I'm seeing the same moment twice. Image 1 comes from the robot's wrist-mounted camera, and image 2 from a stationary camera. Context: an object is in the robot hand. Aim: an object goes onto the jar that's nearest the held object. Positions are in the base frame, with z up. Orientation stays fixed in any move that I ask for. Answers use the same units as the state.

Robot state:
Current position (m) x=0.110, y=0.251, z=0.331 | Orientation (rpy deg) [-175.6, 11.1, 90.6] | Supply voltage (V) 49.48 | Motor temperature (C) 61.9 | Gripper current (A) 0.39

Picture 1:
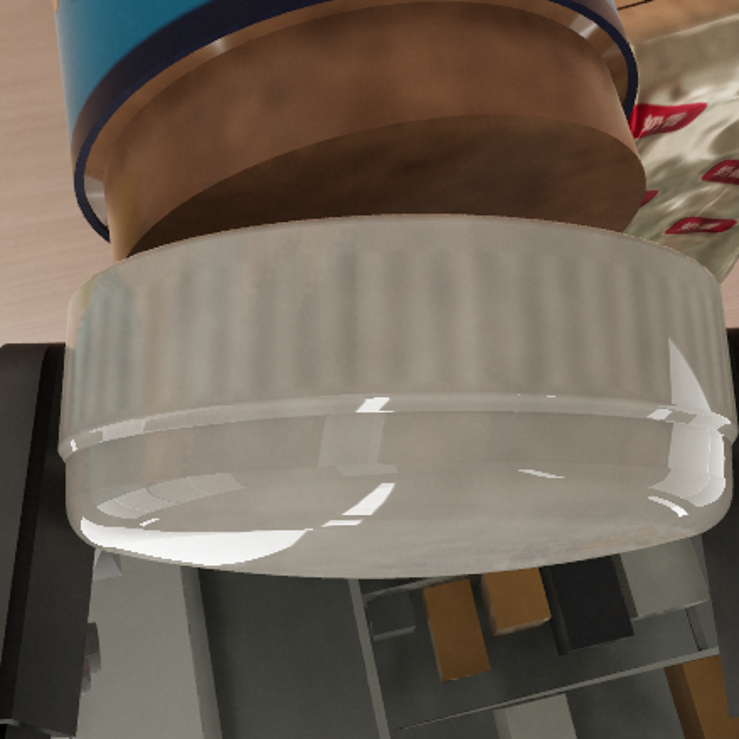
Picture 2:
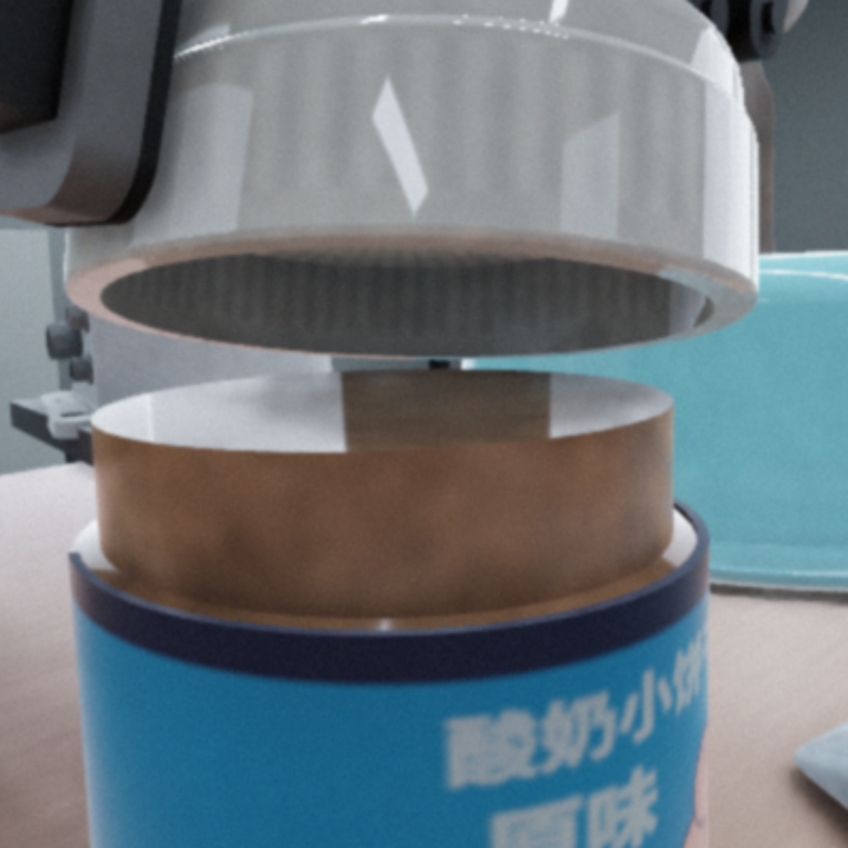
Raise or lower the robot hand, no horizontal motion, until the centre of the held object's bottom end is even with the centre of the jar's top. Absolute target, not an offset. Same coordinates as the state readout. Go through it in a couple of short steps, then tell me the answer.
Now at x=0.110, y=0.251, z=0.331
Move by x=0.000, y=0.000, z=-0.008
x: 0.110 + 0.000 = 0.110
y: 0.251 + 0.000 = 0.251
z: 0.331 - 0.008 = 0.323
Final answer: x=0.110, y=0.251, z=0.323

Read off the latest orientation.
[-175.6, 11.1, 90.6]

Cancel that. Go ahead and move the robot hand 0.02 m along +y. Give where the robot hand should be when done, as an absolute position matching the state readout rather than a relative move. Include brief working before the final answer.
Now at x=0.110, y=0.251, z=0.331
Move by x=0.000, y=0.020, z=0.000
x: 0.110 + 0.000 = 0.110
y: 0.251 + 0.020 = 0.271
z: 0.331 + 0.000 = 0.331
Final answer: x=0.110, y=0.271, z=0.331
